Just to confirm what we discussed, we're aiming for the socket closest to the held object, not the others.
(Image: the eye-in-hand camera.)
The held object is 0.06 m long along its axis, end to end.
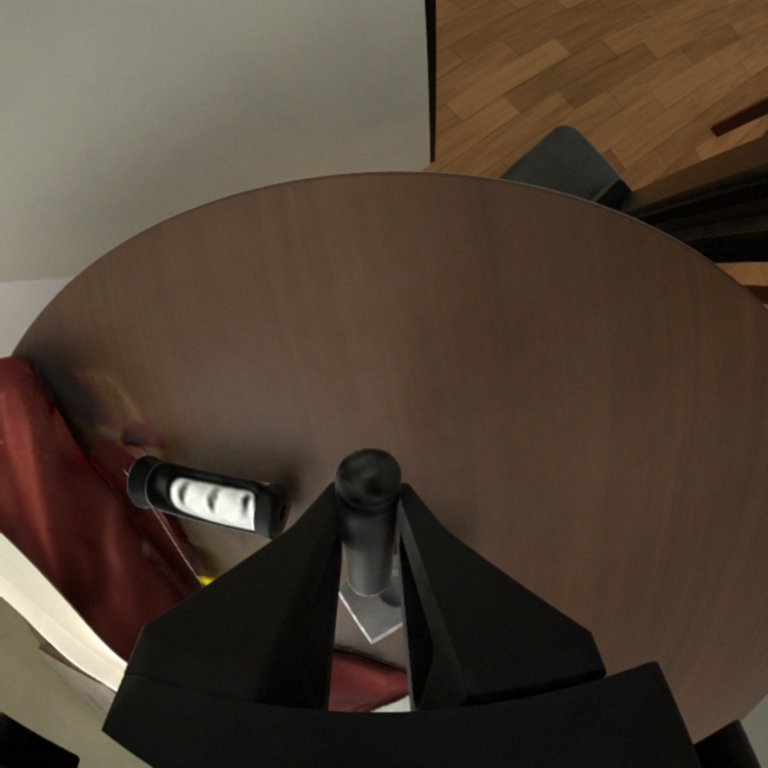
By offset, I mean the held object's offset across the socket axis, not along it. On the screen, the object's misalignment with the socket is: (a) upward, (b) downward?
(b) downward

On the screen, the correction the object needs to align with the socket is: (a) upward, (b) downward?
(a) upward

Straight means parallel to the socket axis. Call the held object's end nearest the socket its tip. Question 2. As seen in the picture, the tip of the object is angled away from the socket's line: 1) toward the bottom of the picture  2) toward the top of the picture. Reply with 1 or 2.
1

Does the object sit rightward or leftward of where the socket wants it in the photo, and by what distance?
Leftward, 12 mm

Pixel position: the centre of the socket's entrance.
(398, 587)

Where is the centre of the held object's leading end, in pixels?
(368, 581)

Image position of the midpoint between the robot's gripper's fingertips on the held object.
(369, 498)

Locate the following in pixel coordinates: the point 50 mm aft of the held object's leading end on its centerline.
(366, 491)

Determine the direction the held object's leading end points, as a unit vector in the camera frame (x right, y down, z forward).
[-0.02, 0.85, 0.52]

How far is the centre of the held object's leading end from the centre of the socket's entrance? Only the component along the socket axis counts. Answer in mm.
Can't tell exactly when looking along the axis: about 22 to 40 mm. A look from the side would settle it.

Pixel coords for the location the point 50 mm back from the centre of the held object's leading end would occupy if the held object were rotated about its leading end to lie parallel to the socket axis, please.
(364, 534)

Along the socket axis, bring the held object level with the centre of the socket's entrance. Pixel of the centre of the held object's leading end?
(370, 594)
